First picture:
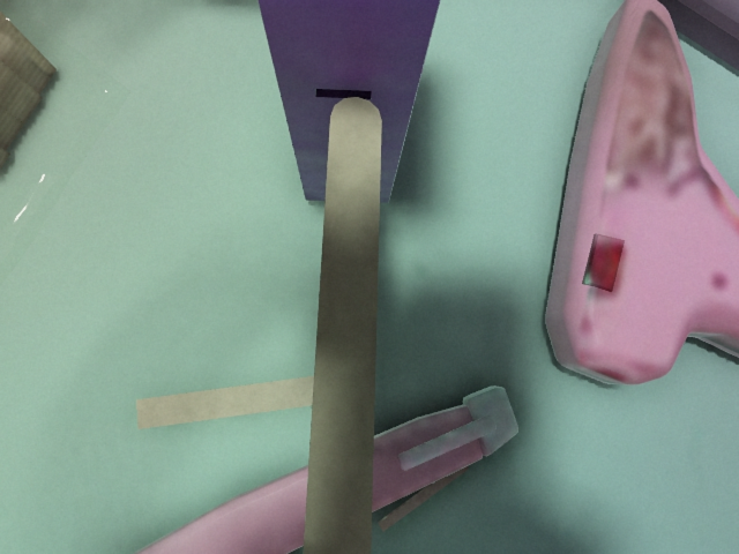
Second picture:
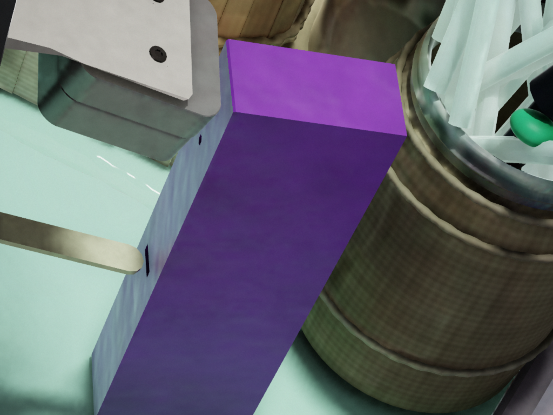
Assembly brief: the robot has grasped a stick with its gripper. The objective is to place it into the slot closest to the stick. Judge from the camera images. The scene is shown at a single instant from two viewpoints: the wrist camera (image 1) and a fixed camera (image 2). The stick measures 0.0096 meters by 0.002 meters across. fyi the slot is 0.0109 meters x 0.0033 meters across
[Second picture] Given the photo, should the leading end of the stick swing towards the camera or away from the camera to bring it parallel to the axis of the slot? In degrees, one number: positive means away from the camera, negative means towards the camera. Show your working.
Leading end at [142, 263]
30 mm back along its center line: [51, 240]
If it were straight, that would be at [45, 251]
The difference has a component of 2.5 px towards the camera
At about 0.64 px/mm, that's 2.5 / 0.64 = 3.9 mm
Its rear end leans asin(3.9 / 30) = 7° that way, so its leading end points away from the camera
Answer: -7
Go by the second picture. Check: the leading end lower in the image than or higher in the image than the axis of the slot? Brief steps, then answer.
Leading end at [142, 263], slot at [147, 260]
Gap along the axis ≈ 2.2 mm
Pushed straight in, it lands at [149, 263]
Its miss has a component of 2.8 px down in the image
Scale that way ≈ 3.28 px/mm
Offset = 2.8 / 3.28 = 0.9 mm
Answer: lower
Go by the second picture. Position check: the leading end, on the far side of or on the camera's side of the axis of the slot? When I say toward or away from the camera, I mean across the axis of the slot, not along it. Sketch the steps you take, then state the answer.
The second picture: leading end at [142, 263], slot at [147, 260]
The first picture: leading end at [356, 100], slot at [343, 94]
Let g be the gap along the axis, d the offset away from the second picture's camera, and s the offset downward in the second picture
s ≈ 0.9 mm
In the second picture it looks 1.4 mm out along the axis: 0.97 g + 0.24 d = 1.4
In the first picture it looks 2.6 mm across the axis (right is positive): -0.6 d + 0.8 s = 2.6
Solving: g = 2.2 mm, d = -3.1 mm
Answer: camera's side
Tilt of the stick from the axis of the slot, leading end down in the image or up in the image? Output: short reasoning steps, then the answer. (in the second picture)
Leading end at [142, 263]
30 mm back along its center line: [51, 240]
If it were straight, that would be at [45, 251]
The difference has a component of 12.0 px up in the image
At about 3.34 px/mm, that's 12.0 / 3.34 = 3.6 mm
Its rear end leans asin(3.6 / 30) = 7° that way, so its leading end points down in the image
Answer: down
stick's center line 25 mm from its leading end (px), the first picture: [351, 218]
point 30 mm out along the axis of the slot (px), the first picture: [338, 244]
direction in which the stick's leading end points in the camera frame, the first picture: [0.03, -0.94, 0.34]
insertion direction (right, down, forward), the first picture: [0.02, -0.99, 0.17]
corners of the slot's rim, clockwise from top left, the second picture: [147, 243], [149, 271], [146, 278], [144, 249]
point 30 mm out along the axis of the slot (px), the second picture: [51, 249]
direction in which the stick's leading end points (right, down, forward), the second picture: [0.88, 0.24, 0.41]
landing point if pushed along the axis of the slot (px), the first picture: [356, 89]
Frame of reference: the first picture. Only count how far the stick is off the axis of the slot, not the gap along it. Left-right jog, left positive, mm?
2.6 mm
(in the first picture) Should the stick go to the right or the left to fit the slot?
It should go to the left.
